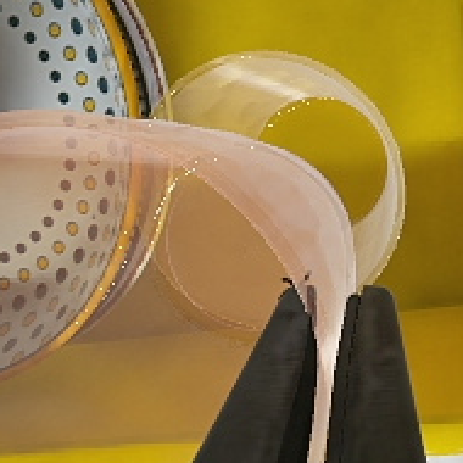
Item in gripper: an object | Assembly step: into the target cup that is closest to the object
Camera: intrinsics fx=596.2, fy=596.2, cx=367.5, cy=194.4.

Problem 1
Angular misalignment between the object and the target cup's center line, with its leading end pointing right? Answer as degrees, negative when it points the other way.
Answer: 0
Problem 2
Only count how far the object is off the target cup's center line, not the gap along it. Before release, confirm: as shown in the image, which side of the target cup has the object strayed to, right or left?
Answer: Left
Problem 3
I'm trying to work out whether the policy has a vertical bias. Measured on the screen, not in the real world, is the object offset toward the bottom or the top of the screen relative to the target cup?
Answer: Bottom
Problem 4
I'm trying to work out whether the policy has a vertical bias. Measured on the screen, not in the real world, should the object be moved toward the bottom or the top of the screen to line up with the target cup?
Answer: Top
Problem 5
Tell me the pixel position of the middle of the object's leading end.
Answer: [251, 246]
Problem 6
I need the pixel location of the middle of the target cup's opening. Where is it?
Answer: [263, 194]
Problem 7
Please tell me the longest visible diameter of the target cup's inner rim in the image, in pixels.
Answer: 268
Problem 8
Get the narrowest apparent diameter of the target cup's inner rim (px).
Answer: 254
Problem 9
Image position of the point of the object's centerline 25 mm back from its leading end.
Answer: [221, 269]
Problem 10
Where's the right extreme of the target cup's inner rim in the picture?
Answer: [398, 197]
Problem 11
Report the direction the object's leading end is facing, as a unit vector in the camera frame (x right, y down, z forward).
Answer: [0.12, -0.16, 0.98]
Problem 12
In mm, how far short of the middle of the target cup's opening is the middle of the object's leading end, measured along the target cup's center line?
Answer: 3 mm
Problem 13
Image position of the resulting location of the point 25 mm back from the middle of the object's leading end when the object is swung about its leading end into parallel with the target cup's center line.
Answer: [220, 268]
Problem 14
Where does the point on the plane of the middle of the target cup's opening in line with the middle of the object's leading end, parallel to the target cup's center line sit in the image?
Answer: [254, 243]
